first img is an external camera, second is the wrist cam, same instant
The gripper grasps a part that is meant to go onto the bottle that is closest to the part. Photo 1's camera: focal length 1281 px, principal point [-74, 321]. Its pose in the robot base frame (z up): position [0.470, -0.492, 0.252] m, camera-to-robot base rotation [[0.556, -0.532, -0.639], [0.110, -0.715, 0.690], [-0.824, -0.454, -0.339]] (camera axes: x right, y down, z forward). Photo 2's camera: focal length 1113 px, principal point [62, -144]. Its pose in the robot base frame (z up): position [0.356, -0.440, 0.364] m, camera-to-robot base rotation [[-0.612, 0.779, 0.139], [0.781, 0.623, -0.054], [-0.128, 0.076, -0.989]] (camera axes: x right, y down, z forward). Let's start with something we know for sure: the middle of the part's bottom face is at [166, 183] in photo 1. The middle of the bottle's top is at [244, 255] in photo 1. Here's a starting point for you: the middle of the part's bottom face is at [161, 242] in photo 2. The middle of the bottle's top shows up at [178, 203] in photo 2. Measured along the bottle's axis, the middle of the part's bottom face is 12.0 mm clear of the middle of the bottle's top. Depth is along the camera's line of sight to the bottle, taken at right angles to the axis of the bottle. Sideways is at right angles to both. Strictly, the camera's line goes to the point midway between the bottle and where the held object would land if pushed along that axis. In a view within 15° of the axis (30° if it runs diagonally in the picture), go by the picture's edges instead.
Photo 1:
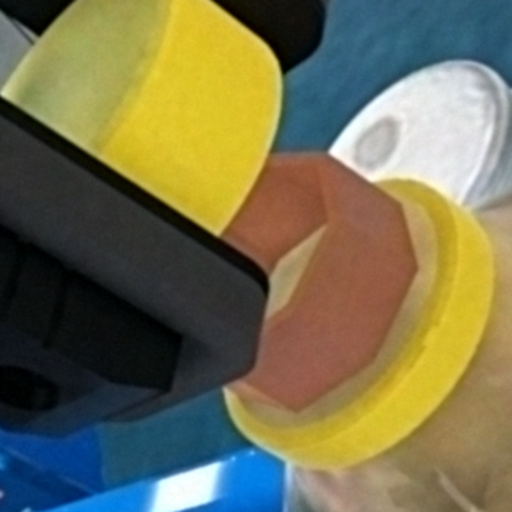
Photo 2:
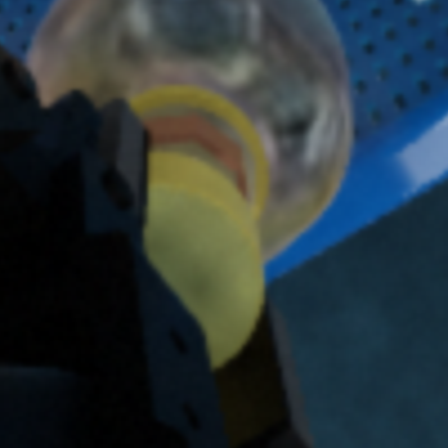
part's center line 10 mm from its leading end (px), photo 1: [81, 124]
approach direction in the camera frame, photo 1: [0.82, 0.45, 0.34]
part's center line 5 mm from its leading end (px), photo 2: [160, 257]
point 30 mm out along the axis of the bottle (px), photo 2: [172, 288]
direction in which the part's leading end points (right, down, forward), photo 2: [0.13, -0.11, 0.99]
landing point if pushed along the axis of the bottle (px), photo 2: [164, 211]
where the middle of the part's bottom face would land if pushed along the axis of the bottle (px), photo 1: [264, 246]

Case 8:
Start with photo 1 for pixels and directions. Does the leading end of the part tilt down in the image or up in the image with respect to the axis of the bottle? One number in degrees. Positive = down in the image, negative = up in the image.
2

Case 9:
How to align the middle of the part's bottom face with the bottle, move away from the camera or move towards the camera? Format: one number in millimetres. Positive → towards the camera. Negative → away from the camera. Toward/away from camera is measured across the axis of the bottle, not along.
-2.0

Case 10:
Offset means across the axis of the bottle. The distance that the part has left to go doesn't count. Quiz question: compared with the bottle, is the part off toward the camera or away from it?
Toward it

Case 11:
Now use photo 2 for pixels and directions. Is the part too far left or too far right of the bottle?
left

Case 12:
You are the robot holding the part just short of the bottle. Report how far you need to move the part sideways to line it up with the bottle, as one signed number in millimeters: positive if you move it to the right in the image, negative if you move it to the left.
+2.1 mm
